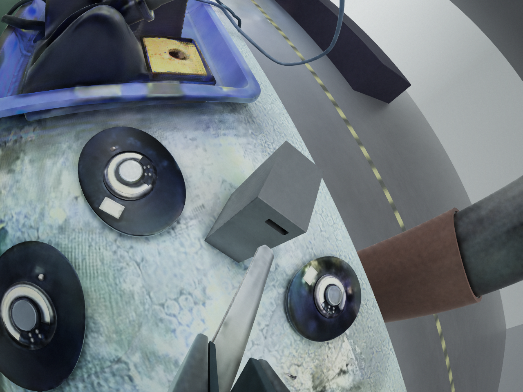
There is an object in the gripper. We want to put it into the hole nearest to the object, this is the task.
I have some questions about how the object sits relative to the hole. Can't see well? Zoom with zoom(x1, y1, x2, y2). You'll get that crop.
zoom(180, 170, 350, 340)
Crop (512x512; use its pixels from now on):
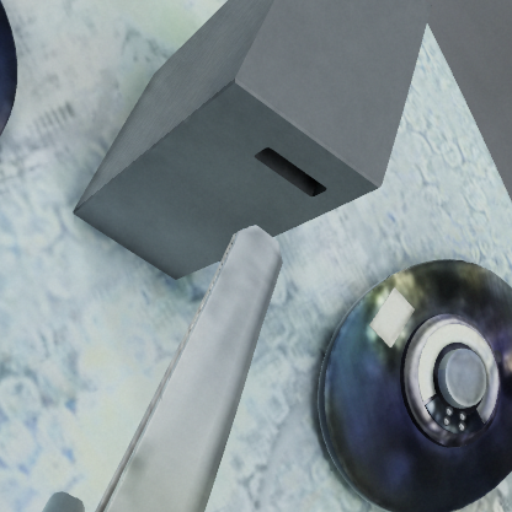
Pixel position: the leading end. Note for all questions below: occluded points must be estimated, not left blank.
(263, 236)
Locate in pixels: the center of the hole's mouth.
(290, 172)
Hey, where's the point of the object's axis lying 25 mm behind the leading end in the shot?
(215, 357)
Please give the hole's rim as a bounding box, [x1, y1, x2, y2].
[252, 146, 328, 197]
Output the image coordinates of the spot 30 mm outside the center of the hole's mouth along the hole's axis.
(231, 318)
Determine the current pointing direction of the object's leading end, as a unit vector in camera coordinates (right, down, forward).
[0.29, -0.57, 0.77]
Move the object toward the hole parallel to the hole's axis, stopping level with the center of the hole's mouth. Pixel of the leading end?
(290, 167)
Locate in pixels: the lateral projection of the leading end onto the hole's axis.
(263, 240)
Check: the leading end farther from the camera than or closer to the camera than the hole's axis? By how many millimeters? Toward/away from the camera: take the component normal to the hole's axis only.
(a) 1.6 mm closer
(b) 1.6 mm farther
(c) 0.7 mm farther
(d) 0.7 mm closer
a
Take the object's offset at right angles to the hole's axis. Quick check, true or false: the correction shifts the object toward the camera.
False
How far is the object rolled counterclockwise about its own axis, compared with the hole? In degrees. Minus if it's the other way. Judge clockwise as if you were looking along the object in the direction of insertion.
-1
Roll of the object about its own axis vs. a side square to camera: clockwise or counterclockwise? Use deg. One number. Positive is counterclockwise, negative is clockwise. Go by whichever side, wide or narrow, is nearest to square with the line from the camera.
-26
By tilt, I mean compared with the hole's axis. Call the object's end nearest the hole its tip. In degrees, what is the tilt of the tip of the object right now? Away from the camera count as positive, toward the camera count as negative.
+12°
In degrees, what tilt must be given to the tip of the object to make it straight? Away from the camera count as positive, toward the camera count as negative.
-12°
